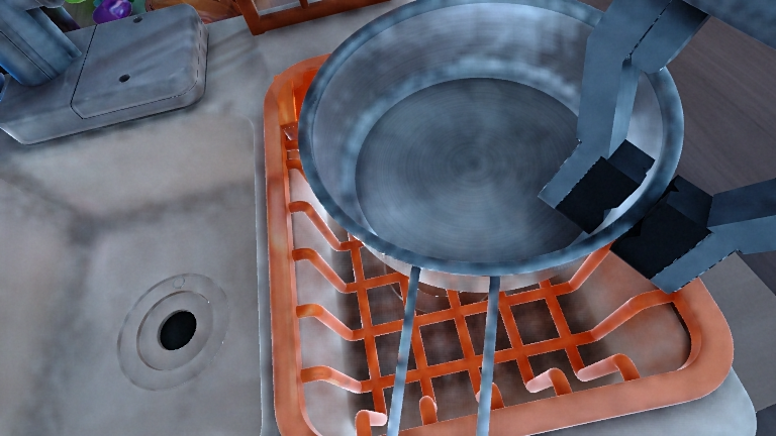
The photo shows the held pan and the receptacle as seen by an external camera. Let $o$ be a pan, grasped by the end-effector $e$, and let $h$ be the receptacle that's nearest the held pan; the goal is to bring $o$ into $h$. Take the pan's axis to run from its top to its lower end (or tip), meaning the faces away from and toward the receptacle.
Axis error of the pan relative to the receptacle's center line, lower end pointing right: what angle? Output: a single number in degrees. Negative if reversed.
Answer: +1
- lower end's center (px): (472, 165)
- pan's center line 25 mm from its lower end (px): (474, 111)
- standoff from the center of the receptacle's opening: 7.8 mm
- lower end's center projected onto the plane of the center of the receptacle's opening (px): (471, 178)
